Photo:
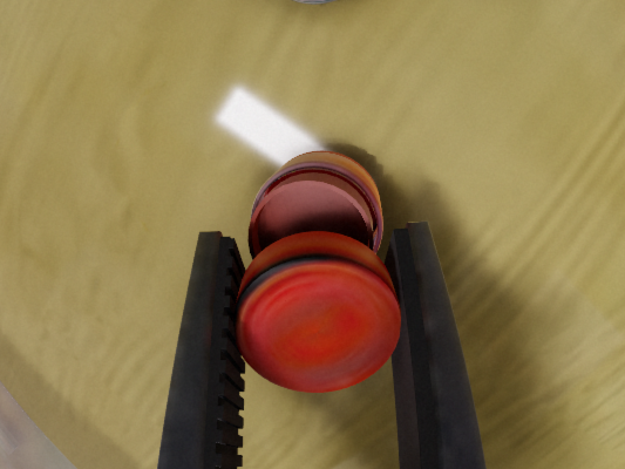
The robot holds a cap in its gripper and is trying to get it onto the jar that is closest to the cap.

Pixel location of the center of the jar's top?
(309, 243)

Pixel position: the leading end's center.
(316, 302)

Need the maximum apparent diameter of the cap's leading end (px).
153 px

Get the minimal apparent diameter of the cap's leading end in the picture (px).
130 px

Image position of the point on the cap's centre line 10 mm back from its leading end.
(317, 328)

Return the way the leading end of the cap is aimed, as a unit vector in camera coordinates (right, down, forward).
[0.05, -0.28, 0.96]

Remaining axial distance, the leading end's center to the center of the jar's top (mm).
5.0 mm

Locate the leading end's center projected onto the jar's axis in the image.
(306, 251)

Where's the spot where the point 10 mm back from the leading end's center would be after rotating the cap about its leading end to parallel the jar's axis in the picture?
(310, 325)

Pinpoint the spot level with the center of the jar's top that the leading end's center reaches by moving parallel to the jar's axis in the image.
(318, 291)

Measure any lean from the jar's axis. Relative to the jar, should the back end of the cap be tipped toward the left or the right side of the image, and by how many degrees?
Toward the left side, 8.1 degrees

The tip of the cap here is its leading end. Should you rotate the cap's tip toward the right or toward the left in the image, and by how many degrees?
Toward the right, 8.1°

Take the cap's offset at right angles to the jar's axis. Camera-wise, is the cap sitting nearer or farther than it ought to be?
farther

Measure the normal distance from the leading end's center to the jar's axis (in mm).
12.0 mm
